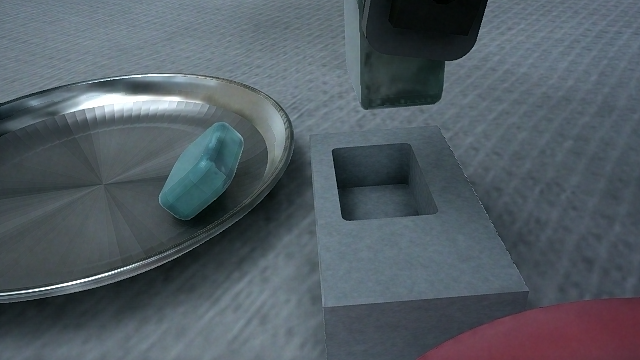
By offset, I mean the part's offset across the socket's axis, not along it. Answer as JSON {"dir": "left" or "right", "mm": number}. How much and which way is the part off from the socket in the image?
{"dir": "right", "mm": 2}
